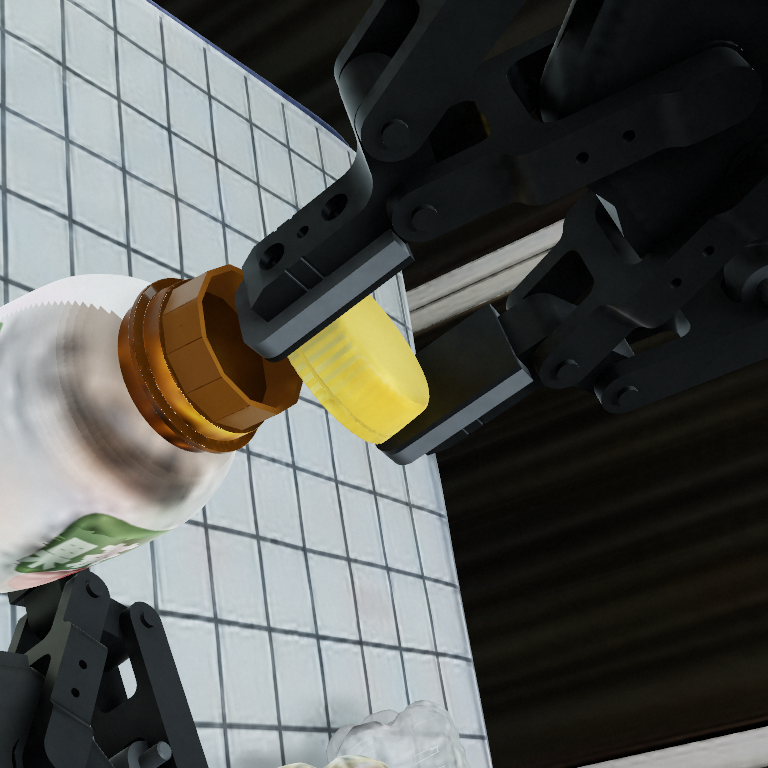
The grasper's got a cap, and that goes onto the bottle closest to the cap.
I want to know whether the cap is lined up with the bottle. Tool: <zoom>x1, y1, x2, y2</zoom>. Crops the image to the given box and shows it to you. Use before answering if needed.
<zoom>170, 170, 570, 570</zoom>
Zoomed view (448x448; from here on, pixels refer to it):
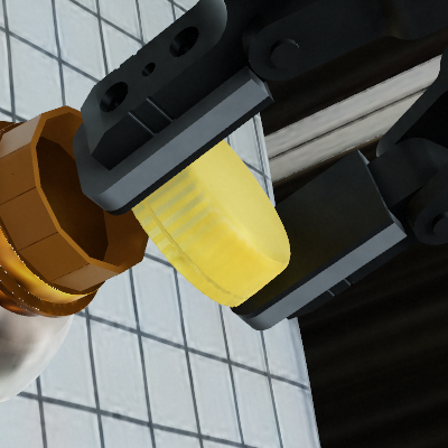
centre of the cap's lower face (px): (178, 223)
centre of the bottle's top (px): (93, 188)
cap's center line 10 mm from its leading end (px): (217, 193)
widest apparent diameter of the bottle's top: 178 px
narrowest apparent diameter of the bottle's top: 97 px
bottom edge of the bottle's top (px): (132, 269)
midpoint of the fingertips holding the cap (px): (188, 221)
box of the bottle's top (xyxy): [30, 105, 150, 272]
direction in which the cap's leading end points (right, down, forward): [-0.78, 0.57, 0.26]
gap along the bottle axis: 7 mm
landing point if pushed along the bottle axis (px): (151, 235)
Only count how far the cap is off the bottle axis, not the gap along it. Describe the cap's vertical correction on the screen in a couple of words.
Move it up
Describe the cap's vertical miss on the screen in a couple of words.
Too far down
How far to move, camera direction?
12 mm toward the camera.
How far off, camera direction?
12 mm too far from the camera.
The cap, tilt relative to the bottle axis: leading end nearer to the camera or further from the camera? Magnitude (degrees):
14° nearer
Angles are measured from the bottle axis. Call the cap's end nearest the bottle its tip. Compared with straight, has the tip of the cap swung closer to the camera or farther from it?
closer
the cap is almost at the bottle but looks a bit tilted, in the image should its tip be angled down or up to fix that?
its tip should be angled up.
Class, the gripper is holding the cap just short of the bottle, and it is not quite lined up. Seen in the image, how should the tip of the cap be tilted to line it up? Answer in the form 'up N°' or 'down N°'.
up 12°
